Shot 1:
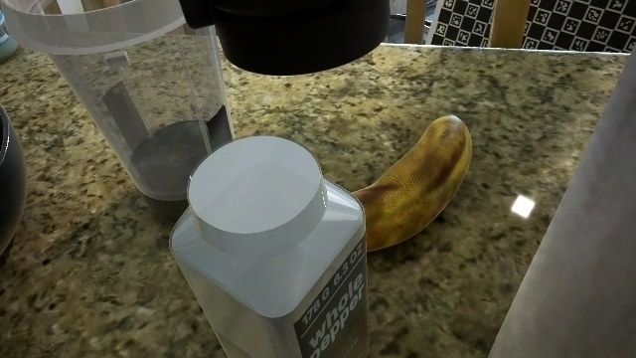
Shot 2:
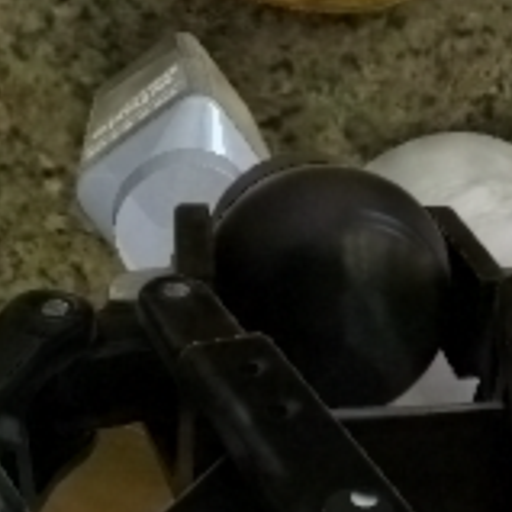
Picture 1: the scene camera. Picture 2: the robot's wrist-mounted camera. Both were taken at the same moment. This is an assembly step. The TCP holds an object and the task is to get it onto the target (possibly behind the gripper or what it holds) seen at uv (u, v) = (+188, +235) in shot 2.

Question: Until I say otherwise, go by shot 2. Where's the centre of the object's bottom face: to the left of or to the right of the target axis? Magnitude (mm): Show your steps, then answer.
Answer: Leading end at (303, 249), target at (188, 235)
Gap along the axis ≈ 36.9 mm
Pushed straight on, it lands at (277, 191)
Its miss has a component of 98.2 px to the right
Scale that way ≈ 3.6 px/mm
Offset = 98.2 / 3.6 = 27.3 mm
So: 27.3 mm right

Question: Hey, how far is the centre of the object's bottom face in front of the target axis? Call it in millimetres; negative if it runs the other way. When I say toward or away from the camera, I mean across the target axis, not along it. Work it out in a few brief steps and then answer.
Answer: Shot 2: leading end at (303, 249), target at (188, 235)
Shot 1: leading end at (305, 33), target at (253, 178)
Let g be the gap along the axis, d the offset away from shot 2's camera, and s the offset to the right in shot 2
s ≈ 27.3 mm
In shot 2 it looks 7.1 mm out along the axis: 0.42 g + 0.9 d - 0.13 s = 7.1
In shot 1 it looks 35.4 mm out along the axis: 0.71 g - 0.68 d + 0.21 s = 35.4
Solving: g = 36.7 mm, d = -5.3 mm
So: +5.3

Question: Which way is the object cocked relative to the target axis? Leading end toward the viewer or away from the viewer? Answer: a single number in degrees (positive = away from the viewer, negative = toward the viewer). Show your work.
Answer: If it were straight, the object would be seen about 28° from end-on
It's seen about 22° from end-on
Its back end leans 28 - 22 = 6° toward the viewer, so its leading end points away from the viewer
So: +6
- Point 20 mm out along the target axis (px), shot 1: (240, 129)
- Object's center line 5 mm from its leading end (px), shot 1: (303, 16)
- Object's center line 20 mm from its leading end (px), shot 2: (319, 281)
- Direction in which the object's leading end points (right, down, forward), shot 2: [0.03, -0.22, 0.97]
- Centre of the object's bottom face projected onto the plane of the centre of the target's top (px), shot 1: (316, 133)

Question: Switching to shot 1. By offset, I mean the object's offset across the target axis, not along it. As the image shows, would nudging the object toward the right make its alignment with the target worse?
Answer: Yes

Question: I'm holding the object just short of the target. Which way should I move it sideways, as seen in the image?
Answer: Left.

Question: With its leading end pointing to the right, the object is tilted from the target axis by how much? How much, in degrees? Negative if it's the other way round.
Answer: +2
